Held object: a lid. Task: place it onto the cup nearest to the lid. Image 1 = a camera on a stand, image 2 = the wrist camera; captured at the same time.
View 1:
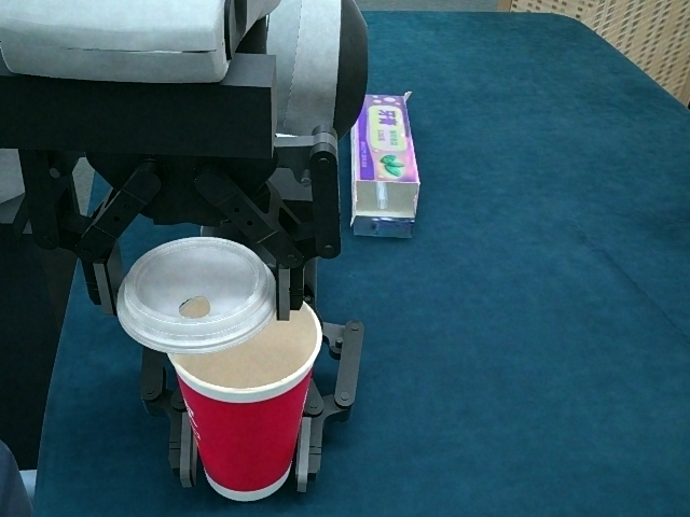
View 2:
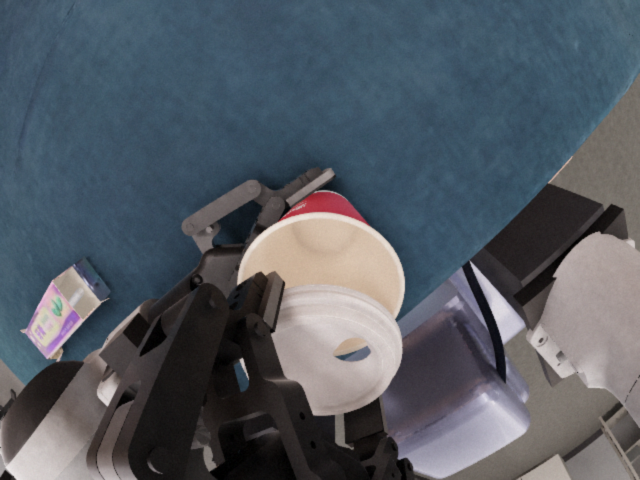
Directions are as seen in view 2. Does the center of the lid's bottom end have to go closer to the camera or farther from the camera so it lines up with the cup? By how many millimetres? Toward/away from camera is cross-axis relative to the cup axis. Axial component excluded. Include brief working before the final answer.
View 2: leading end at (319, 353), cup at (320, 296)
View 1: leading end at (199, 298), cup at (244, 332)
Let g be the gap along the axis, d the offset away from view 2's camera, and s the offset to the right in view 2
s ≈ 0.8 mm
In view 2 it looks 29.2 mm out along the axis: 0.53 g + 0.85 d = 29.2
In view 1 it looks -23.2 mm across the axis (right is positive): -0.73 d - 0.69 s = -23.2
Solving: g = 5.3 mm, d = 31.0 mm
So: Closer, 31.0 mm
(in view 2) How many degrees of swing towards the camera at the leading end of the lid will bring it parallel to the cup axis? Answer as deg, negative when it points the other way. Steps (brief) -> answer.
Leading end at (319, 353)
10 mm back along its center line: (319, 367)
If it were straight, that would be at (319, 367)
The difference has a component of 0.3 px farther from the camera
At about 1.42 px/mm, that's 0.3 / 1.42 = 0.2 mm
Its back end leans asin(0.2 / 10) = 1° that way, so its leading end points closer to the camera
So: -1
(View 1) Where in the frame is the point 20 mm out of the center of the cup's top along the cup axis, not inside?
(244, 303)
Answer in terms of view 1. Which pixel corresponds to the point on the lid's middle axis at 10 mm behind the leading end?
(197, 283)
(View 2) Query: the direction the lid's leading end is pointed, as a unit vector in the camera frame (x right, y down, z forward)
[0.03, -0.38, 0.92]
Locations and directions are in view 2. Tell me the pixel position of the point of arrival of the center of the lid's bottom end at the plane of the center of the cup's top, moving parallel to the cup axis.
(320, 346)
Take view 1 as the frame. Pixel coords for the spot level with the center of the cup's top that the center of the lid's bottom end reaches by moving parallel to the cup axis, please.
(199, 306)
